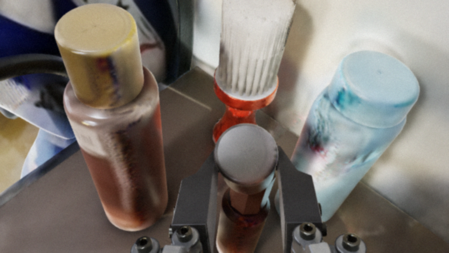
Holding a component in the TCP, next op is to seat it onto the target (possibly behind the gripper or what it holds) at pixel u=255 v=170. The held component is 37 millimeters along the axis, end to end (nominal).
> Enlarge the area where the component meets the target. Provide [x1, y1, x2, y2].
[190, 90, 310, 210]
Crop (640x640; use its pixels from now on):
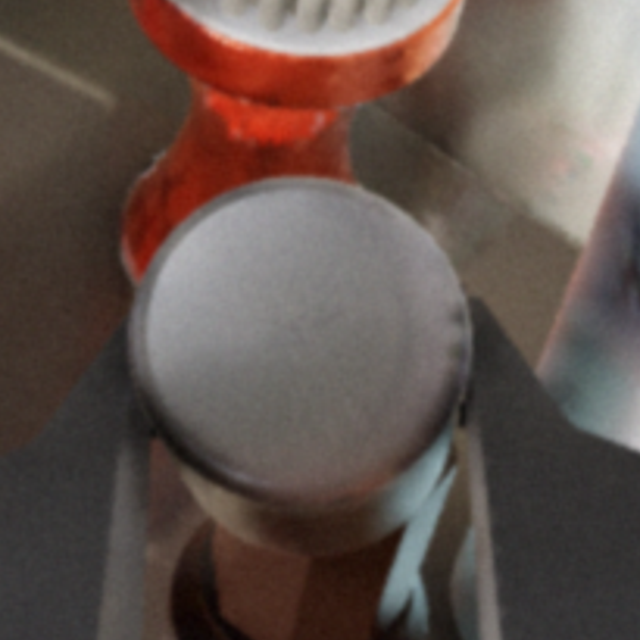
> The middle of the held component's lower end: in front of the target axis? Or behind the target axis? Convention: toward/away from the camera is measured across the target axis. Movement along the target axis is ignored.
in front
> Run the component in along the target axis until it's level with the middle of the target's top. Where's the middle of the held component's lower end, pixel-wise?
(302, 445)
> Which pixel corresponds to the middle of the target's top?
(348, 428)
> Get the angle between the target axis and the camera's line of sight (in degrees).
32
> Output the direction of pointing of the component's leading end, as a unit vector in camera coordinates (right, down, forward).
[0.10, 0.31, 0.95]
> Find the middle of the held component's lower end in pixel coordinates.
(309, 416)
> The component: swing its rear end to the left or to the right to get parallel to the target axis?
right
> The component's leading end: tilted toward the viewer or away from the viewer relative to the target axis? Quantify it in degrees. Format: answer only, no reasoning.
22 degrees away
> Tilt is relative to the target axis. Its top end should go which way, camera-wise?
Away from the camera.
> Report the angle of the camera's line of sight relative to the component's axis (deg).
12
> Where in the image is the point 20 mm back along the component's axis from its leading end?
(300, 374)
